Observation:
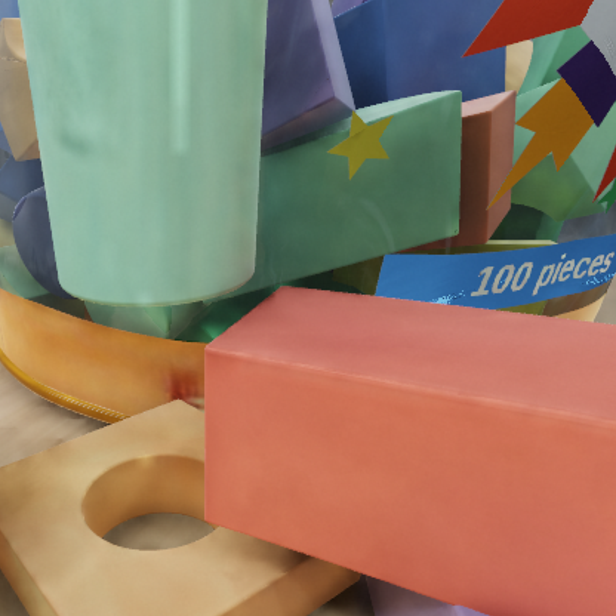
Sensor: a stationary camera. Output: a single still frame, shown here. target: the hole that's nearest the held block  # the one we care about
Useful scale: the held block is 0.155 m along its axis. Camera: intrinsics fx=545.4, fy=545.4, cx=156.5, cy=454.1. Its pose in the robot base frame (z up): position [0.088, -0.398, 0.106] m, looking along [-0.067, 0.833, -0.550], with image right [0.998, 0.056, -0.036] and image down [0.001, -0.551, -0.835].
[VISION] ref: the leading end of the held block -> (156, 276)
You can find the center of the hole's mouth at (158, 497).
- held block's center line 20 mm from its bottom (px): (149, 158)
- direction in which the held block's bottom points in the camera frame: [0.06, 0.83, 0.56]
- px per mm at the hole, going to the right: 3.9
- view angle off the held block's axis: 74°
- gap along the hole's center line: 56.1 mm
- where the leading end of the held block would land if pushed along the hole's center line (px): (164, 505)
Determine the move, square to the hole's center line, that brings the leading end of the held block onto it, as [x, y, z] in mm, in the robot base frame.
[-1.8, 3.0, 0.0]
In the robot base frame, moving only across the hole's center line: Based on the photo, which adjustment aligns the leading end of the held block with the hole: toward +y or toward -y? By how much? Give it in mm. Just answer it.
3.0 mm +y
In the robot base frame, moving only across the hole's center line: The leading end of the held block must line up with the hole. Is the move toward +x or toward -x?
-x
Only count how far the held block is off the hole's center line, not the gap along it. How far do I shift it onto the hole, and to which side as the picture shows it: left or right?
1.6 mm to the left
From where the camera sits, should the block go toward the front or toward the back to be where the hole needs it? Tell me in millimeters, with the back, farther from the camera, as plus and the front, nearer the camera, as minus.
+3.1 mm
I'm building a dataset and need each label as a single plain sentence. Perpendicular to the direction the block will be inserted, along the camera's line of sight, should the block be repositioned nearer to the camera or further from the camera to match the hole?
It should be repositioned further from the camera.
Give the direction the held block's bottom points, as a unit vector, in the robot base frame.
[0.02, 0.01, -1.00]
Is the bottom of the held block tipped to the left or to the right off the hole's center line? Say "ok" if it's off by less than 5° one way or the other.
ok
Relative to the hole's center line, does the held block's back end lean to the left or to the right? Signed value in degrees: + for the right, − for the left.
-1
